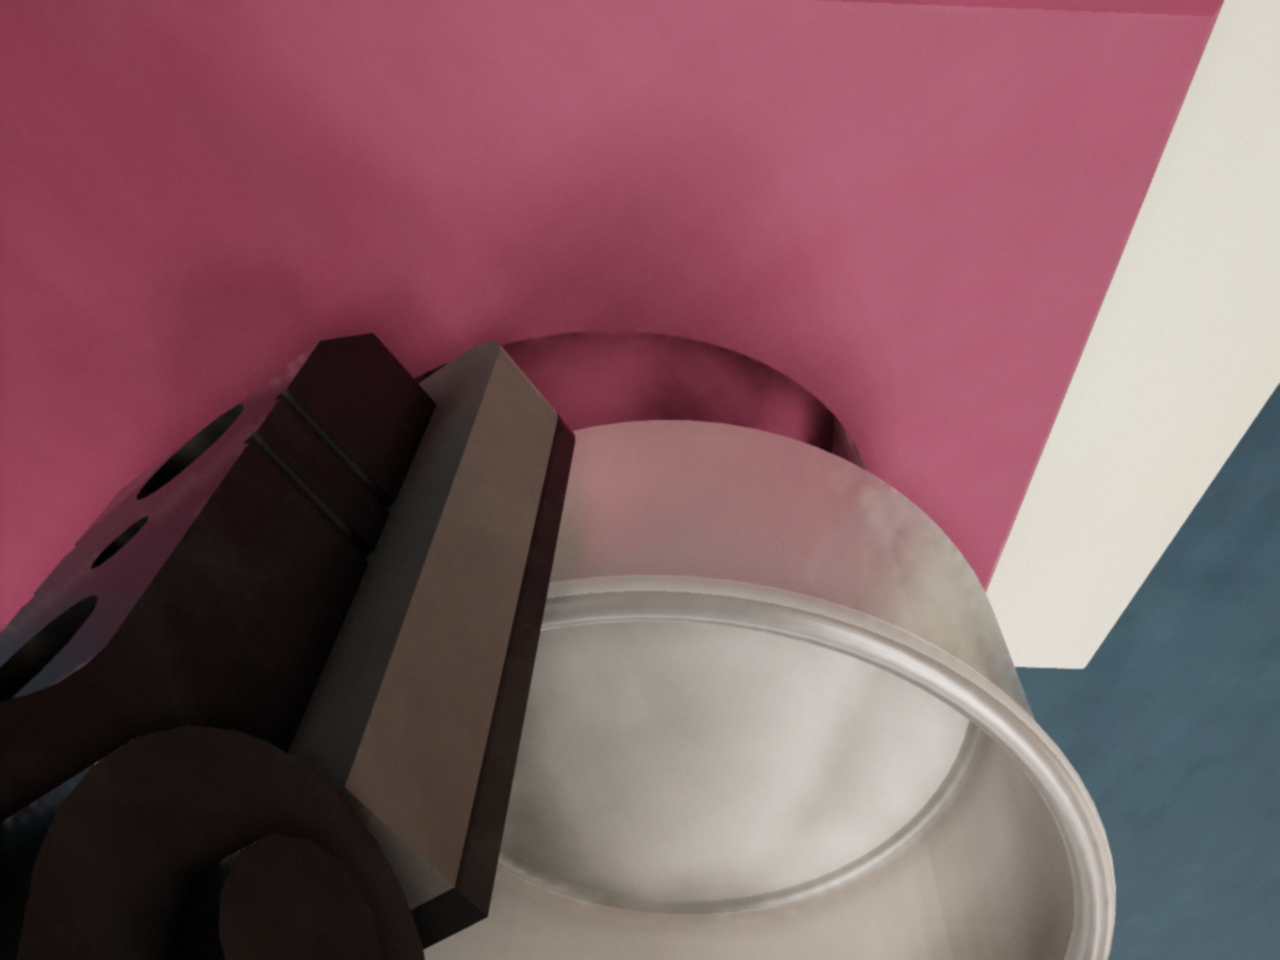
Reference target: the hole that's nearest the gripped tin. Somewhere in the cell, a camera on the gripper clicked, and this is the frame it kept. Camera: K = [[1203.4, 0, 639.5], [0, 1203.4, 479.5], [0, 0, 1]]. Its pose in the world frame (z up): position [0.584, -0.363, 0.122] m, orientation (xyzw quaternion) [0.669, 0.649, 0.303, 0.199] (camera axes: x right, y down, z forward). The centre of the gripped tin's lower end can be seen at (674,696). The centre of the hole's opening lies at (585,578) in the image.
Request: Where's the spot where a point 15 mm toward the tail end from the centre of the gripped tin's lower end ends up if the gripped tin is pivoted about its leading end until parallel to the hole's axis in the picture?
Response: (713,882)
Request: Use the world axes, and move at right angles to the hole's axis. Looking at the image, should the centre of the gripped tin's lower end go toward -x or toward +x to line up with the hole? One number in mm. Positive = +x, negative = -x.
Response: +2.5
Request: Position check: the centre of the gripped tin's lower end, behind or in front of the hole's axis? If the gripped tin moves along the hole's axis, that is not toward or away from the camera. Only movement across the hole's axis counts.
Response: In front
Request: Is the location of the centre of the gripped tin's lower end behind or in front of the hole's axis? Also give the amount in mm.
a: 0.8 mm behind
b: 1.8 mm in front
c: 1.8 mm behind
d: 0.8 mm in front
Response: b
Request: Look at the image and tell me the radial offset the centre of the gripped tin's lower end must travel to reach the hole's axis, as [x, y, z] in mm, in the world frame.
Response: [2.5, -4.8, 0.0]
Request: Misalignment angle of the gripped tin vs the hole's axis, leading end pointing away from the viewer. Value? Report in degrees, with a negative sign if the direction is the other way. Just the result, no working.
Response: +12.3
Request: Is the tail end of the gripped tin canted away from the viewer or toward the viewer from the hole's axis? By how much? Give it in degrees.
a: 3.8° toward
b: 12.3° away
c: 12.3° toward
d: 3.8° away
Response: c
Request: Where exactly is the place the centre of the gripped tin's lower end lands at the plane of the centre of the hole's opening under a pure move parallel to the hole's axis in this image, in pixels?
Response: (643,551)
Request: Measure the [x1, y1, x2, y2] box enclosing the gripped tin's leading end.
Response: [355, 413, 1003, 912]
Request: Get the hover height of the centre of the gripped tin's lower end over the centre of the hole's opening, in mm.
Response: 15.0 mm
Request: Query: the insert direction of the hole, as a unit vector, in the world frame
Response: [0.00, 0.00, -1.00]
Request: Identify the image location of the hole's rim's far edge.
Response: (621,750)
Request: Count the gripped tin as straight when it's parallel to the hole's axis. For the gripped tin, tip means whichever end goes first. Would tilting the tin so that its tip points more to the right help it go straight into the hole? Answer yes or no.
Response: no
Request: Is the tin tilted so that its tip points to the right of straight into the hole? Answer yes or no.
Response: yes
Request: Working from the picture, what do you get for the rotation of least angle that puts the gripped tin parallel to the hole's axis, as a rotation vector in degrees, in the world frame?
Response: [-12, 11, 0]
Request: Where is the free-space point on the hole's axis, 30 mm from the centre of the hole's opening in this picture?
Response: (637,911)
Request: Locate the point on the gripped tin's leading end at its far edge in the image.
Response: (699,912)
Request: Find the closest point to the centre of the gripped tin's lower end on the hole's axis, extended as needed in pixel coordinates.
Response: (608,724)
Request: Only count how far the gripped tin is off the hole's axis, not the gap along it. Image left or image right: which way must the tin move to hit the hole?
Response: Image left
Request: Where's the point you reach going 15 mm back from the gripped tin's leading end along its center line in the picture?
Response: (666,856)
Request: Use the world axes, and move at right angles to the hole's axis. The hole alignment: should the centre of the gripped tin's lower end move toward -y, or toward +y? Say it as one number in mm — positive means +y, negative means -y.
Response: -4.8
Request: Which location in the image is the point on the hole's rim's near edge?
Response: (534,337)
